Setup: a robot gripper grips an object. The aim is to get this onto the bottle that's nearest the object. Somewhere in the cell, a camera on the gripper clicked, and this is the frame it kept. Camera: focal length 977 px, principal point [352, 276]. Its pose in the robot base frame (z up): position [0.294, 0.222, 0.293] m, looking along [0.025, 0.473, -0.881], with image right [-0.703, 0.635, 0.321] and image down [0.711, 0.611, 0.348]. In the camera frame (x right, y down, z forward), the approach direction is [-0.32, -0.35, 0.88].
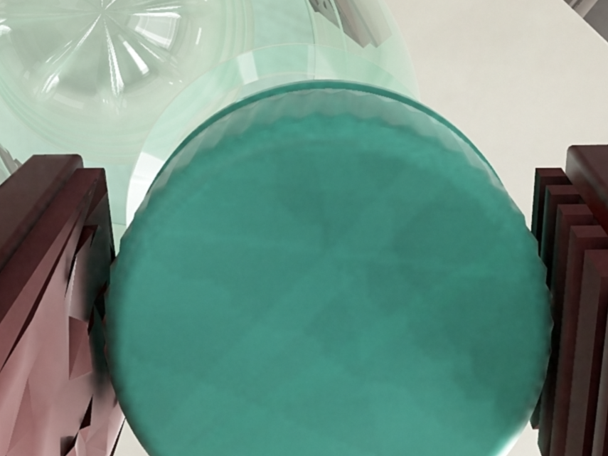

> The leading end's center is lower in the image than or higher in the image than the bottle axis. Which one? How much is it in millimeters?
Lower, 0.4 mm
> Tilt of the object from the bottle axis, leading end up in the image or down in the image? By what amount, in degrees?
Down, 4°
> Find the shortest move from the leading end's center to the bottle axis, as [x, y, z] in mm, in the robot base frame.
[-1.5, 0.8, 0.0]
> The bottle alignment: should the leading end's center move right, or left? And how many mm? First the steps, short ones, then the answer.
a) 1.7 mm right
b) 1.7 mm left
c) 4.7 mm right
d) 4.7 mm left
Leading end at [327, 274], bottle at [298, 215]
Gap along the axis ≈ 15.2 mm
Pushed straight on, it lands at [282, 221]
Its miss has a component of 16.3 px left
Scale that way ≈ 9.69 px/mm
Offset = 16.3 / 9.69 = 1.7 mm
Answer: a
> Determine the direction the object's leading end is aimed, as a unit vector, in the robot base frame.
[-0.17, 0.25, -0.96]
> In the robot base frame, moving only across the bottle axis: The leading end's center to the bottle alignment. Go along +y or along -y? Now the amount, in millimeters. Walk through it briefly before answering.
Move right ≈ 1.7 mm, along [-0.74, 0.67, 0.00]
Move down in the image ≈ -0.4 mm, along [0.67, 0.74, 0.00]
y: 1.7 × 0.67 + -0.4 × 0.74 = 0.8 mm
Answer: +y, 0.8 mm
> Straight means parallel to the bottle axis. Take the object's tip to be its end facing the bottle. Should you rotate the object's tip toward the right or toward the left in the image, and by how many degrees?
Toward the left, 17°
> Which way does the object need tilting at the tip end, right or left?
Left
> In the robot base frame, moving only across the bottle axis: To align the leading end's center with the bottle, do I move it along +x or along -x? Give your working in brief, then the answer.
Move right ≈ 1.7 mm, along [-0.74, 0.67, 0.00]
Move down in the image ≈ -0.4 mm, along [0.67, 0.74, 0.00]
x: 1.7 × -0.74 + -0.4 × 0.67 = -1.5 mm
Answer: -x
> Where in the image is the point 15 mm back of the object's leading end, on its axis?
[329, 336]
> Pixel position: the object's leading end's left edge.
[134, 280]
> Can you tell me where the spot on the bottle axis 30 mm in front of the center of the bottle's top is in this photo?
[409, 336]
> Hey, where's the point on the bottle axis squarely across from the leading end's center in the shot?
[346, 267]
